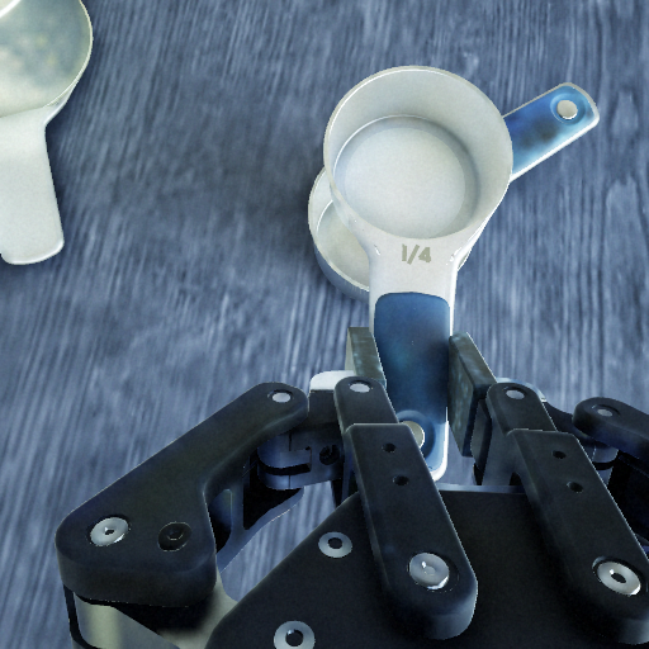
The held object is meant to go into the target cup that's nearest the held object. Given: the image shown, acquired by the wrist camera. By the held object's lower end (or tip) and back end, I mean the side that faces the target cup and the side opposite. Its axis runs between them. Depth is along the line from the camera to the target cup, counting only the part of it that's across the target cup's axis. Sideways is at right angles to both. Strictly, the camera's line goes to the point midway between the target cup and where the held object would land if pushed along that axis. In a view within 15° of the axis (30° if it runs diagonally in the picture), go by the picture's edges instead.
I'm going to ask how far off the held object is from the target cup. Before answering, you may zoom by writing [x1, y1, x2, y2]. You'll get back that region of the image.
[240, 60, 570, 390]
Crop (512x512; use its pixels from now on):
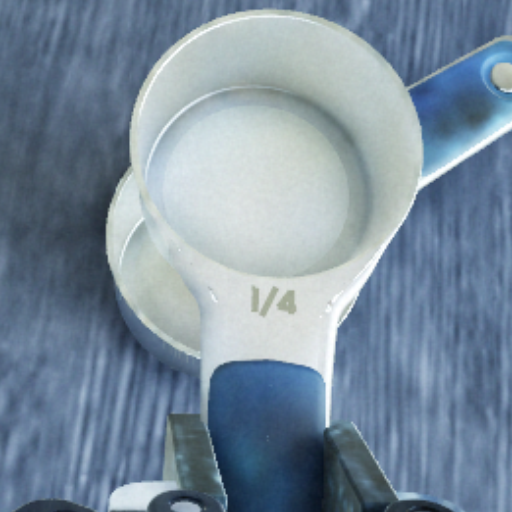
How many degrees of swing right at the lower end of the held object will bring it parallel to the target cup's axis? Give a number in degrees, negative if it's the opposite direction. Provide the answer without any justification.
-1
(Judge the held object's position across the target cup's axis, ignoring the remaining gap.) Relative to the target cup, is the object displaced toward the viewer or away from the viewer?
Away from the viewer
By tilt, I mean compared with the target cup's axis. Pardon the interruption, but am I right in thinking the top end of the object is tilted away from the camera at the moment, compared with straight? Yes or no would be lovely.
No
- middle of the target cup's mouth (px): [238, 239]
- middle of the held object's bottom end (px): [255, 193]
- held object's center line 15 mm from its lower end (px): [268, 164]
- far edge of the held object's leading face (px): [303, 97]
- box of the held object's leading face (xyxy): [139, 85, 371, 306]
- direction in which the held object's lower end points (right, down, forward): [-0.03, 0.16, 0.99]
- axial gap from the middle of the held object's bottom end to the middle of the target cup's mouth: 14.5 mm
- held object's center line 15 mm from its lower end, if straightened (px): [271, 160]
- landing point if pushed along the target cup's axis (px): [242, 221]
